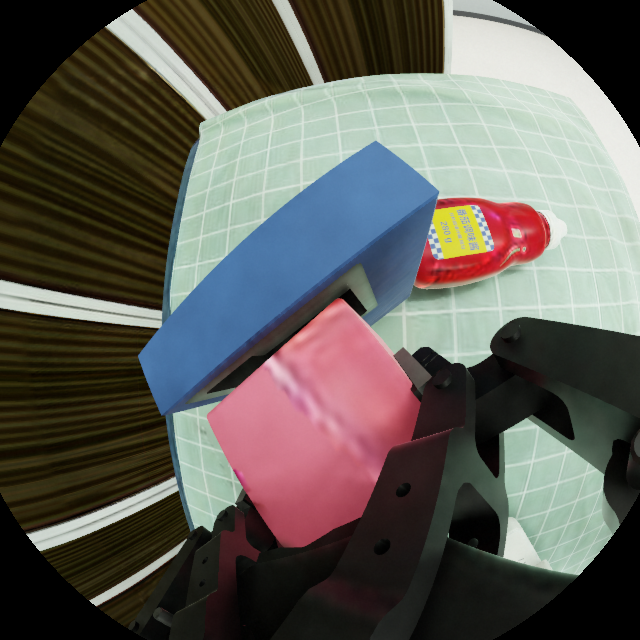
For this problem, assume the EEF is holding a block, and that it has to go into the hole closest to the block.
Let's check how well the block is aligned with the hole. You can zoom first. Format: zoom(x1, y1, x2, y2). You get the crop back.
zoom(100, 200, 440, 540)
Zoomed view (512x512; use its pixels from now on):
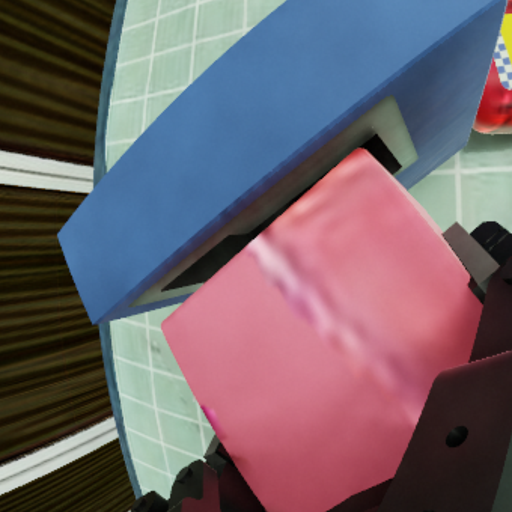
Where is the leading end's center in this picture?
[308, 256]
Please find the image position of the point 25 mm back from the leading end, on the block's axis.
[353, 323]
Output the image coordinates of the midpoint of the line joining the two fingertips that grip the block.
[363, 335]
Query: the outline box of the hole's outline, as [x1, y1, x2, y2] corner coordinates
[157, 123, 402, 292]
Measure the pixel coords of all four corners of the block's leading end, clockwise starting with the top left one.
[155, 323], [358, 141], [418, 202], [284, 310]
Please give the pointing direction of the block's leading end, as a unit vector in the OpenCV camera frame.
[-0.55, -0.72, 0.42]
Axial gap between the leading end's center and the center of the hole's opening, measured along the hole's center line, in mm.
11.5 mm
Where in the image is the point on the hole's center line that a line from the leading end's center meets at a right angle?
[320, 249]
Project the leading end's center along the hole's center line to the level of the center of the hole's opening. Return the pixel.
[288, 225]
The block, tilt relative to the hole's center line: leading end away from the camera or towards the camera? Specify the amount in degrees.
Away, 11 deg
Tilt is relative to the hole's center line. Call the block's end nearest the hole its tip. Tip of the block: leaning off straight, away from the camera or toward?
Away
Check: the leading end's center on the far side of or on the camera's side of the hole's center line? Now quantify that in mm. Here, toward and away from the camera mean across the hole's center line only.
Unclear from this view: somewhere between 6.0 mm to the camera's side and 4.0 mm to the far side. I'd look again from closer, or from another side.
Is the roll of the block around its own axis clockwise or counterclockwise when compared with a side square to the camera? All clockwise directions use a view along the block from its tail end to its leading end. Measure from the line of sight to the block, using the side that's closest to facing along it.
Counterclockwise
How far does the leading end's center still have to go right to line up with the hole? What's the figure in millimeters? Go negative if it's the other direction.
4.5
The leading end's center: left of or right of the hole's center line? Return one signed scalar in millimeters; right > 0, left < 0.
-4.5
